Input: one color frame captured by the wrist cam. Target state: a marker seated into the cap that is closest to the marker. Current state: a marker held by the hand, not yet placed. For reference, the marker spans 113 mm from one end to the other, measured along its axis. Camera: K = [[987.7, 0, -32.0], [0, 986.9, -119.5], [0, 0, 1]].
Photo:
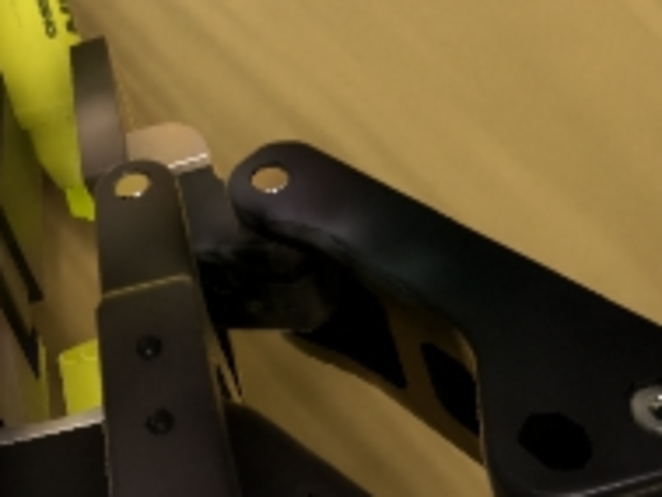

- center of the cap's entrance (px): (97, 348)
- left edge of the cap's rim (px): (62, 357)
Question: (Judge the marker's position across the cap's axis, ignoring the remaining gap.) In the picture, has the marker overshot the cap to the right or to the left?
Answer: It has overshot to the right.
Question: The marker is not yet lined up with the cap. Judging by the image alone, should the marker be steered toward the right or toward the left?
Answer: Toward the left
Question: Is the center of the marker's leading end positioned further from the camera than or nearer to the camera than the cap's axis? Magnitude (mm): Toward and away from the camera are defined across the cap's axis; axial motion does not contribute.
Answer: Can't tell exactly from this view: somewhere between 9 mm nearer and 3 mm further. I'd look again from closer, or from another side.
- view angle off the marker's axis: 81°
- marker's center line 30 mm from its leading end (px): (45, 61)
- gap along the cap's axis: 21 mm
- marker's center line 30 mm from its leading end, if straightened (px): (48, 61)
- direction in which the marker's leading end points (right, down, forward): [0.28, 0.94, -0.20]
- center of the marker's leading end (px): (94, 223)
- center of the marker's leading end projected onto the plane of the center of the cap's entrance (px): (128, 342)
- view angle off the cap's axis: 79°
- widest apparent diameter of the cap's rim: 73 px
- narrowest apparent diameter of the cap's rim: 16 px
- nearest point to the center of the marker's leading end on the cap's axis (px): (65, 230)
